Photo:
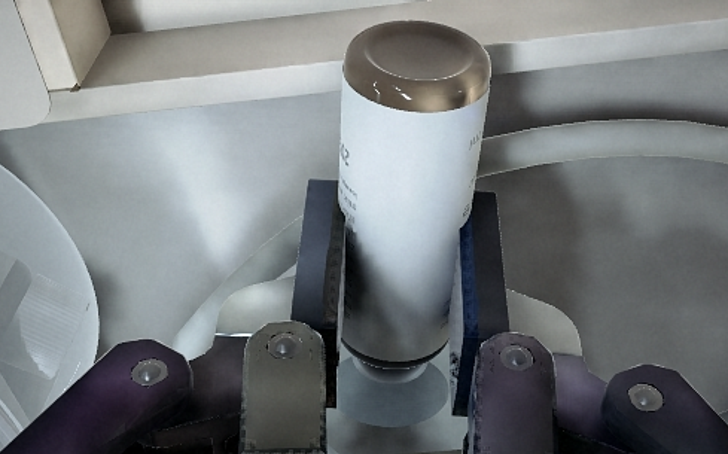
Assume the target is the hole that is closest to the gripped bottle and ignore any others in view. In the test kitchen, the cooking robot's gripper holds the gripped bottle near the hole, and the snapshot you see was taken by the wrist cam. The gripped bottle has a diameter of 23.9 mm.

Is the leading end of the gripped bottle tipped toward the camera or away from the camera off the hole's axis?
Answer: Away
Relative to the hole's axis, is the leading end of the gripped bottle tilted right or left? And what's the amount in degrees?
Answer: Left, 1 degree
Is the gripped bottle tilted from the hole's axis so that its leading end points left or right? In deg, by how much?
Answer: Left, 1 degree
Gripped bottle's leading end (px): (390, 355)
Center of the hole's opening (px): (388, 386)
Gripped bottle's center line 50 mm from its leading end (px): (408, 155)
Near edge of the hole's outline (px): (385, 426)
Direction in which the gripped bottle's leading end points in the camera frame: [-0.07, 0.73, 0.68]
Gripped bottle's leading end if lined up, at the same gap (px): (389, 359)
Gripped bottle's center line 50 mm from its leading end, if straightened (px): (404, 131)
